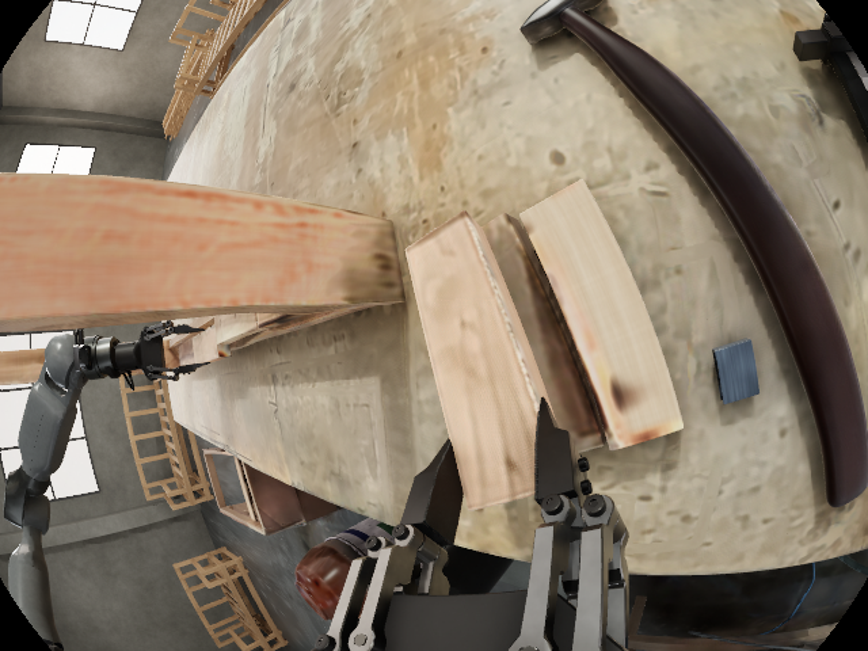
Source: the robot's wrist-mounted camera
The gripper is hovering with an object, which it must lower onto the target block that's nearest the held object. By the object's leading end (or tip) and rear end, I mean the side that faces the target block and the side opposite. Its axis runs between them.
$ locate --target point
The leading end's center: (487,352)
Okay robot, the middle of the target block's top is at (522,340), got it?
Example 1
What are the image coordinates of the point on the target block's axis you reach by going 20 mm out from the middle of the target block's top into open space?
(509,344)

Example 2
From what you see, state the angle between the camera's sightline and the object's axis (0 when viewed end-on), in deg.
30 degrees

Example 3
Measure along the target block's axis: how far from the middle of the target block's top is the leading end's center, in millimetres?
34.7 mm

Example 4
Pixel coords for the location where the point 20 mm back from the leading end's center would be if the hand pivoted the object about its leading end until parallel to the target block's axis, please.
(469,357)

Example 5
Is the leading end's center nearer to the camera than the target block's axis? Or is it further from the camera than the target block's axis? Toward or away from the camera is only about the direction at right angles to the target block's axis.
Further

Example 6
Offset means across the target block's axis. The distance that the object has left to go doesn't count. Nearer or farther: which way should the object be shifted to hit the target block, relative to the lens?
Nearer

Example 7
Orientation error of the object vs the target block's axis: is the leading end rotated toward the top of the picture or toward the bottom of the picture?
Down

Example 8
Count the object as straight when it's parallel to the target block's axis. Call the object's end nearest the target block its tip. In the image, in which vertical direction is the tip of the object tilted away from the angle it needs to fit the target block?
Down

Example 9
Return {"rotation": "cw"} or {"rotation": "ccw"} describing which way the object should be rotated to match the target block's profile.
{"rotation": "cw"}
